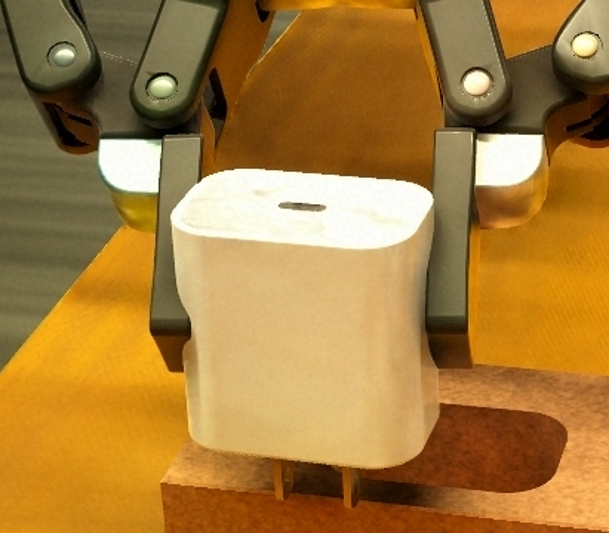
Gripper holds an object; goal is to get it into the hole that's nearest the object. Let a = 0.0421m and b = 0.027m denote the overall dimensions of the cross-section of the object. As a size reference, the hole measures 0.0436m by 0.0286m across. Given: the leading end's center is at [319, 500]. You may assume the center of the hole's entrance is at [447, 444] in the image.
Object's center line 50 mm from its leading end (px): [304, 247]
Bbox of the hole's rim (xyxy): [326, 398, 567, 492]
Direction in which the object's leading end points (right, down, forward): [0.04, 0.90, 0.44]

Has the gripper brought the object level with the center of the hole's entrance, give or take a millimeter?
No
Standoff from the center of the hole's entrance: 3.4 mm
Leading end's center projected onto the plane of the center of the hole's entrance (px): [320, 515]
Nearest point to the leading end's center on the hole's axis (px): [446, 428]

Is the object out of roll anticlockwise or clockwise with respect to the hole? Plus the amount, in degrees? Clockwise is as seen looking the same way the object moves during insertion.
Clockwise, 1°

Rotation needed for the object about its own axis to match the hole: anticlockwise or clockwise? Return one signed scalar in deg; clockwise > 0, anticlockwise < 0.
-1

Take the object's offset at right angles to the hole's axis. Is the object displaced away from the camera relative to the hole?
No

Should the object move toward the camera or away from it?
away

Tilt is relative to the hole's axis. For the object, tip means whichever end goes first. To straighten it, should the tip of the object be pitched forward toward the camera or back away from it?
The tip should be pitched back away from the camera.

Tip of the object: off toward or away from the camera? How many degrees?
Toward, 2°

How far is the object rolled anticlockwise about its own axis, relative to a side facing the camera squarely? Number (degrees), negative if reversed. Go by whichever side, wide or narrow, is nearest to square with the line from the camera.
-19

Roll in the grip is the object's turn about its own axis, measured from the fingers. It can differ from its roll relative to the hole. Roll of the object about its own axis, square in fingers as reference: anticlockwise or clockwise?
Clockwise

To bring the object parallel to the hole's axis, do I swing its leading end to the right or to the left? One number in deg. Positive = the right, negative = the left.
+1
